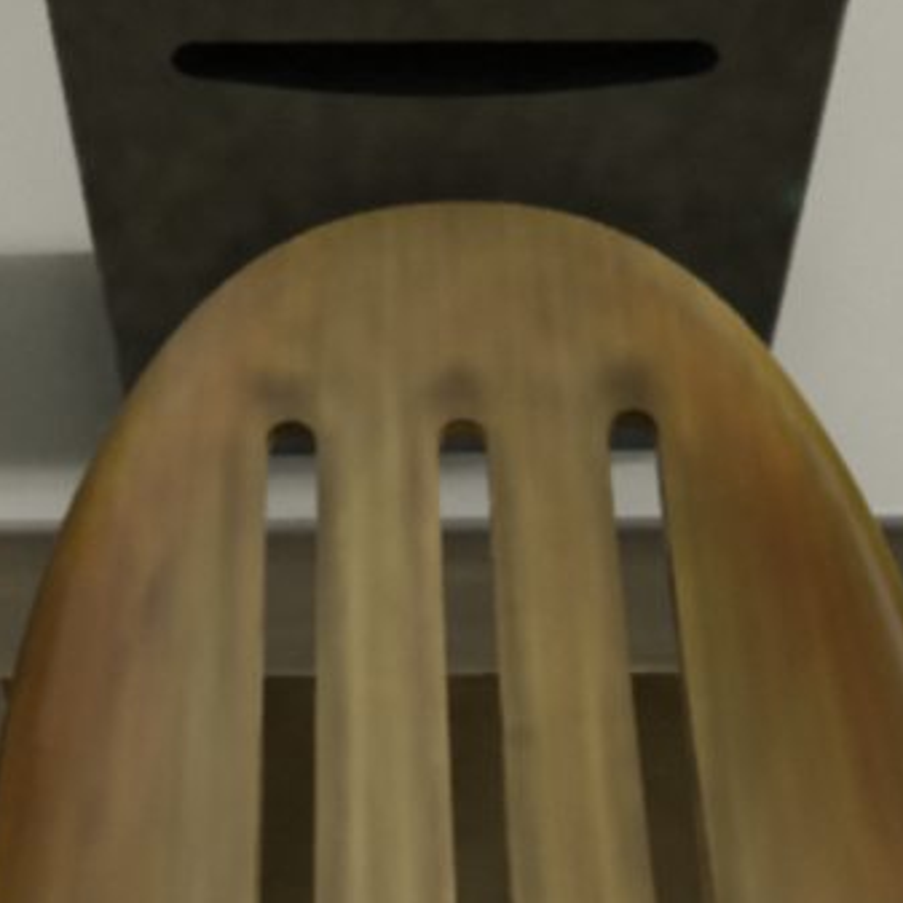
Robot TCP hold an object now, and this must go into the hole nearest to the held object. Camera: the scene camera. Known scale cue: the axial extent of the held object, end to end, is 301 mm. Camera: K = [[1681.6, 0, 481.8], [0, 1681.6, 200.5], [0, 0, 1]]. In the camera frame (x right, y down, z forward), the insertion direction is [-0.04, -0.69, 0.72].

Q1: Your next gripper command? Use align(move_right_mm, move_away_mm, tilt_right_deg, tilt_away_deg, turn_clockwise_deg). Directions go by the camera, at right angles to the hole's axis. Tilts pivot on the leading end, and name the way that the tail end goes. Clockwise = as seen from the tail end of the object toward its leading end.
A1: align(-0.2, -0.3, -1, -11, 0)
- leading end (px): x=454, y=204
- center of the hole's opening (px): x=447, y=69
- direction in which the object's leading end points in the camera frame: [-0.05, -0.82, 0.57]
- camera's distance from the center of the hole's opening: 14.4 cm
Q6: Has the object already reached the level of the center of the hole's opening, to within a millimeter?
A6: no
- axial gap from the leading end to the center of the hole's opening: 16.2 mm
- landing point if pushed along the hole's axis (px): x=450, y=72
